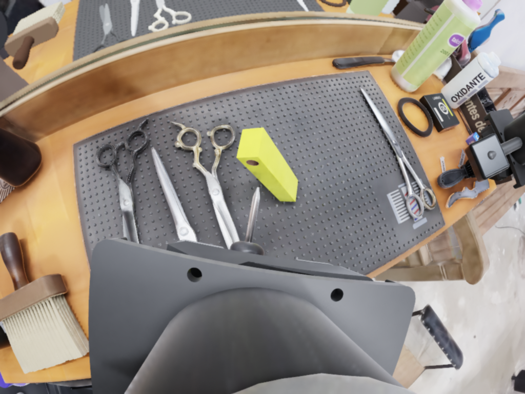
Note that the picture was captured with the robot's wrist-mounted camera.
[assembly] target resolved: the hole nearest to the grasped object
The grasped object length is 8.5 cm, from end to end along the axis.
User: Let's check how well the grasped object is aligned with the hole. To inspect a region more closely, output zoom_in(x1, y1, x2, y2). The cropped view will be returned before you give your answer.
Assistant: zoom_in(210, 140, 320, 250)
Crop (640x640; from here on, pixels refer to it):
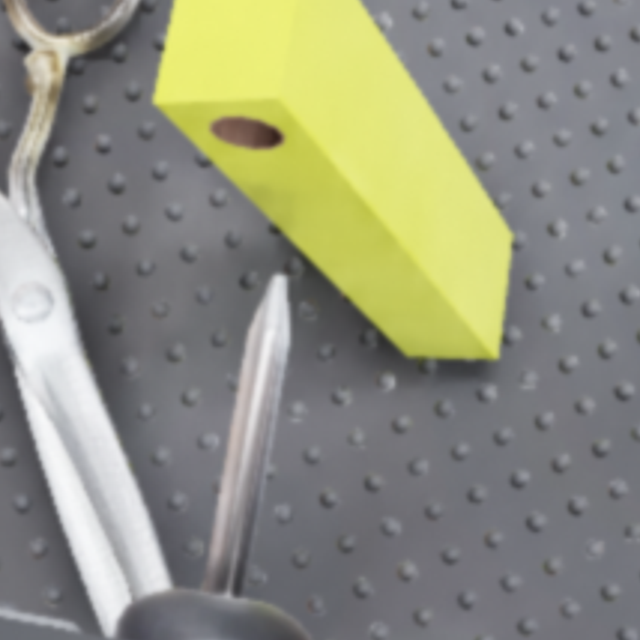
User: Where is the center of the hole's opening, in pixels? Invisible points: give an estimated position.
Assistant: [247, 133]
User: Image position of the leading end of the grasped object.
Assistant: [279, 275]
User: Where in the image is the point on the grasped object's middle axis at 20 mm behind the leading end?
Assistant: [249, 445]
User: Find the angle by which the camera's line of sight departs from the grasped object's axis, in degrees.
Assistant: 78°
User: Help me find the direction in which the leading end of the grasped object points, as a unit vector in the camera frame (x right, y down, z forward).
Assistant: [0.17, -0.97, 0.17]
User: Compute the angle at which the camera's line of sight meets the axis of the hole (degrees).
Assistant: 66°
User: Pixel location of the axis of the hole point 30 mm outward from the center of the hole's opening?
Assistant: [203, 374]
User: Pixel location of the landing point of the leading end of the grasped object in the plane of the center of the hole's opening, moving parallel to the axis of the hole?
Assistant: [302, 143]
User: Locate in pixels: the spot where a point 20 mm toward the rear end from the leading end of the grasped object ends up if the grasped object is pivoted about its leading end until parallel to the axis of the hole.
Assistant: [251, 442]
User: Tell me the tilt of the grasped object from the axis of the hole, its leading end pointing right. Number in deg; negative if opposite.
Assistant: 0
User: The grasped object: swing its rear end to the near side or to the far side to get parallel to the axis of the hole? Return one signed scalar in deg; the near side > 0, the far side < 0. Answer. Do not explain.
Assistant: 7
